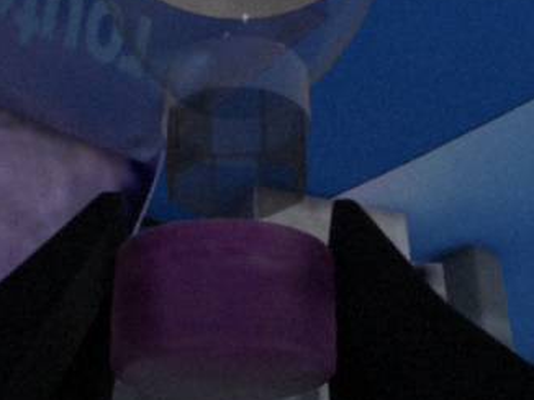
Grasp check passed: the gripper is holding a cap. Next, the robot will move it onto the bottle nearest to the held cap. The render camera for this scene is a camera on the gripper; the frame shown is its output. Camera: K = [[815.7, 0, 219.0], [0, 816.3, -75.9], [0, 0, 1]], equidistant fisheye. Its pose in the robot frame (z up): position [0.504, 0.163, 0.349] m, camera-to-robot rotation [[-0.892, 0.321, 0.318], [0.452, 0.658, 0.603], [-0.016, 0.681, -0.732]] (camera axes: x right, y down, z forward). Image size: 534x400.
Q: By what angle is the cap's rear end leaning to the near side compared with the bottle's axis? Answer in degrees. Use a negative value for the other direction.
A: +0.2

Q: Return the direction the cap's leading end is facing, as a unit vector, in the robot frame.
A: [0.00, 0.00, -1.00]
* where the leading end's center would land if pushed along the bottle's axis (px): x=226, y=142

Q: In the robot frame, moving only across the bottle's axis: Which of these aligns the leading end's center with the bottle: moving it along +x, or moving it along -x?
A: +x

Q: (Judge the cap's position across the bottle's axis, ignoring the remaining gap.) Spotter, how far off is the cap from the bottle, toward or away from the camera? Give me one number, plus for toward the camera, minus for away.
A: +15 mm

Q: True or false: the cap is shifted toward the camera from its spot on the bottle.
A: True
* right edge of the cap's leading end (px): x=333, y=263
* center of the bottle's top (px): x=236, y=188
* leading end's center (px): x=224, y=264
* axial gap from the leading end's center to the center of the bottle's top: 20 mm
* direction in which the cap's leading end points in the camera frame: [0.02, -0.68, 0.73]

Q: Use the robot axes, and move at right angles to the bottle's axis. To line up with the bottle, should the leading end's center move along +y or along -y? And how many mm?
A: 14 mm +y
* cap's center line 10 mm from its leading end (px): x=223, y=331
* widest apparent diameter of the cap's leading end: 219 px
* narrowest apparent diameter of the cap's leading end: 85 px

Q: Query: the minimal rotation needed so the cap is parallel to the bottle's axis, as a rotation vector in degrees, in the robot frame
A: [0, 0, 0]
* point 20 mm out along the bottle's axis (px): x=235, y=300
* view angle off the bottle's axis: 61.5 deg
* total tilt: 0.2 deg
